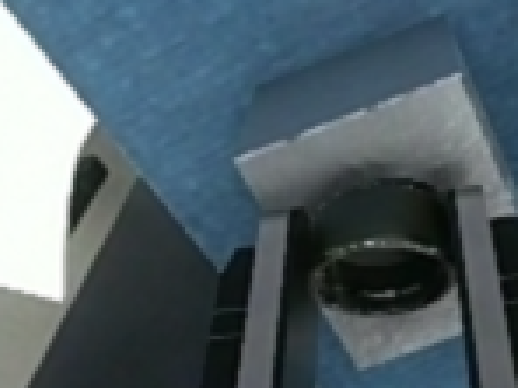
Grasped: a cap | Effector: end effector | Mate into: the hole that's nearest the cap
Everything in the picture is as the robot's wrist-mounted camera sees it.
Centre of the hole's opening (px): [391, 235]
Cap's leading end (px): [381, 221]
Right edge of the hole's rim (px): [460, 230]
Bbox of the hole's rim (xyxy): [322, 178, 460, 288]
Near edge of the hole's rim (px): [390, 177]
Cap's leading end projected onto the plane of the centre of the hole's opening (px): [381, 201]

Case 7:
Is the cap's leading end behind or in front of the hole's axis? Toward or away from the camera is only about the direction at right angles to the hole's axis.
In front

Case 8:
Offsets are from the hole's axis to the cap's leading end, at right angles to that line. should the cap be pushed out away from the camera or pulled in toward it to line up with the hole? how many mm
pushed out away from the camera, 8.6 mm

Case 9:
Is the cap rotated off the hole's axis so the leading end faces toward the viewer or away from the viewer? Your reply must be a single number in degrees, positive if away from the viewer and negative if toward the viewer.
-19

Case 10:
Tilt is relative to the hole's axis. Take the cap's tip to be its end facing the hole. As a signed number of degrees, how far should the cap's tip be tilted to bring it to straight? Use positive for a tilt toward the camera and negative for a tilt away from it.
-19°

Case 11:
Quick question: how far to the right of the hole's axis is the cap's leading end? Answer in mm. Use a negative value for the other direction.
-2.0
